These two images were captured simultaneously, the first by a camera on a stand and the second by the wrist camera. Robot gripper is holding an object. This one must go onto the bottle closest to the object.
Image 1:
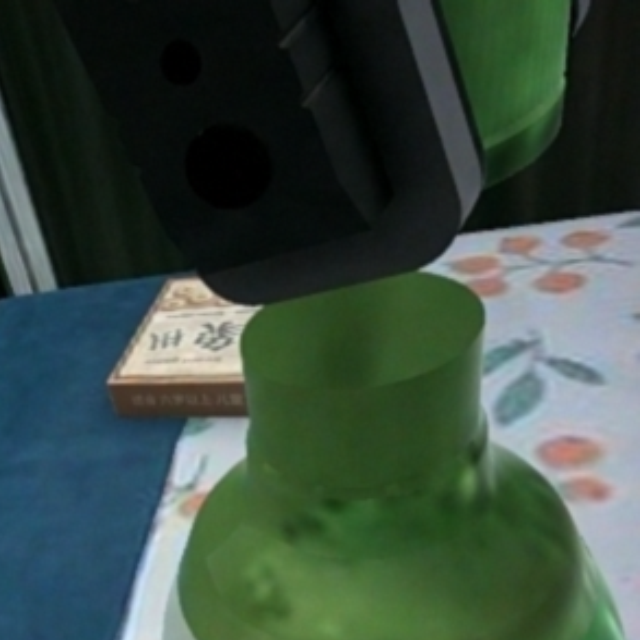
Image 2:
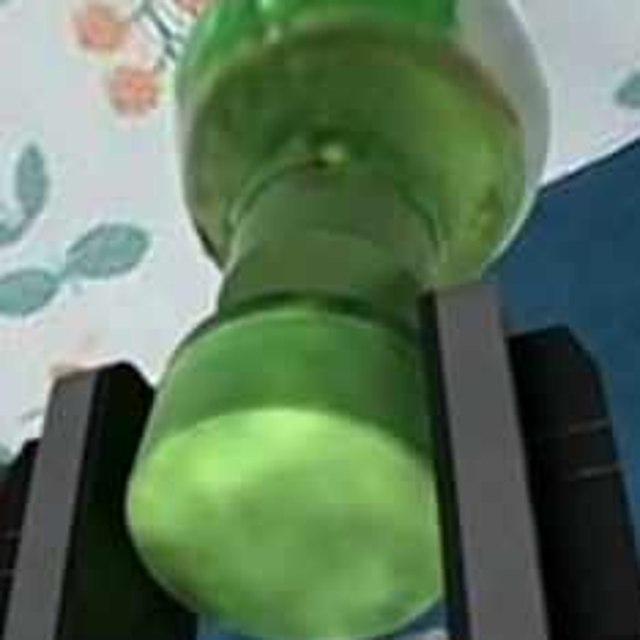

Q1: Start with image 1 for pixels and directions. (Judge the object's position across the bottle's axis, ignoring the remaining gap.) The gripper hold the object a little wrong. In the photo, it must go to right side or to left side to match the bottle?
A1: Left side
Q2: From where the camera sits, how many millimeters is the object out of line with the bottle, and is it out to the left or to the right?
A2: 2.0 mm, to the right
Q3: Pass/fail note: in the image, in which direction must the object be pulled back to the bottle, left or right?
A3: Left
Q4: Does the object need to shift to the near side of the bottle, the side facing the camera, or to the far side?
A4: far
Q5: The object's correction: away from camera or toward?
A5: Away from the camera.
